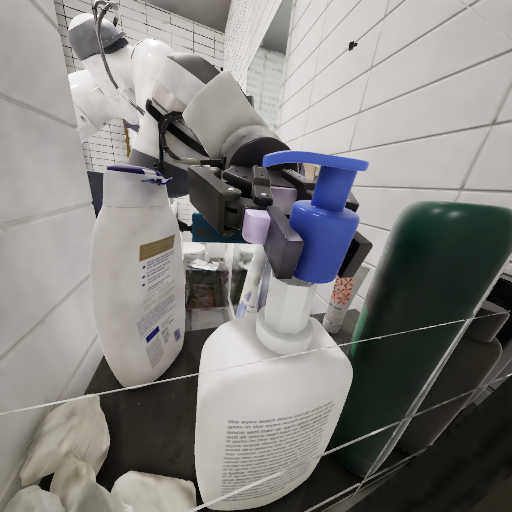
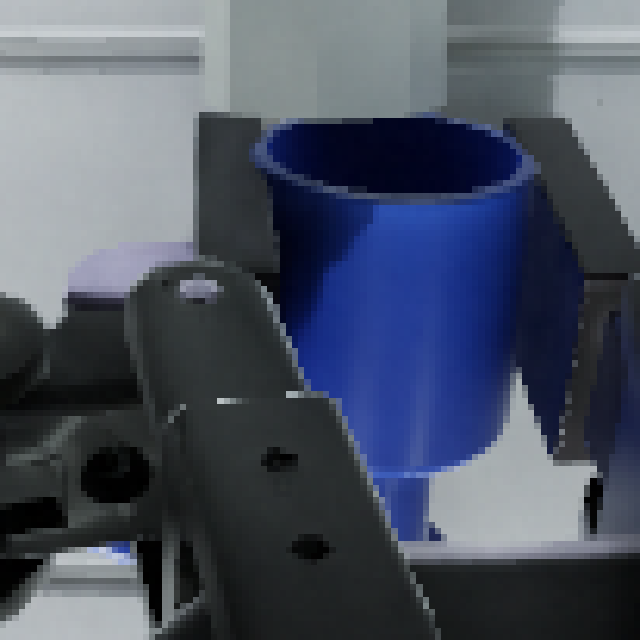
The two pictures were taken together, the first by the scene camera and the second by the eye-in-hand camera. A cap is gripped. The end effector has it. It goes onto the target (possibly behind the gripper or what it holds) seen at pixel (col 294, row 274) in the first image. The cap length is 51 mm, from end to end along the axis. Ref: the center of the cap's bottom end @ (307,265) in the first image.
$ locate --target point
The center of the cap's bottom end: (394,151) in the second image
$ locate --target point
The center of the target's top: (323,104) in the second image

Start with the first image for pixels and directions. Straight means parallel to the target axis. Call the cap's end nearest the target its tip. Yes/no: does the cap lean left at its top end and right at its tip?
no

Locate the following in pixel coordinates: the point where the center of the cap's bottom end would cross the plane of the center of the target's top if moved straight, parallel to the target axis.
(305,273)

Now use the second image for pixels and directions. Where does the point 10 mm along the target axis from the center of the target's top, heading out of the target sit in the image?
(322,199)

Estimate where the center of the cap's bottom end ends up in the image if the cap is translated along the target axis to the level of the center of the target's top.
(395,105)

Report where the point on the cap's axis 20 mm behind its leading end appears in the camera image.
(381,326)

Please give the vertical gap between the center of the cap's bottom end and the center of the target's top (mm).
4.8

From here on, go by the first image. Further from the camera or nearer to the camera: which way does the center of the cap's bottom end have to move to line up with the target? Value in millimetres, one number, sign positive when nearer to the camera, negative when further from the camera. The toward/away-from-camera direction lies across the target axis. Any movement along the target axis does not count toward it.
4.9

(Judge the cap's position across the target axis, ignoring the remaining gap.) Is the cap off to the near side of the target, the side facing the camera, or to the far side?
far

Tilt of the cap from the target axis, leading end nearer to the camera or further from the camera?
Further

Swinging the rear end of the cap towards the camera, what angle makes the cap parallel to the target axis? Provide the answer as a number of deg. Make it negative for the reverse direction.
-9

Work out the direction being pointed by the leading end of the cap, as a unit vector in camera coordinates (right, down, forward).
[-0.13, 0.86, 0.50]

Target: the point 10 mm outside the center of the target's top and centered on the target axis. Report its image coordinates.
(297,257)

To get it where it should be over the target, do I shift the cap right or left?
left

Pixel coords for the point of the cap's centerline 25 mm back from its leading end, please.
(321,221)
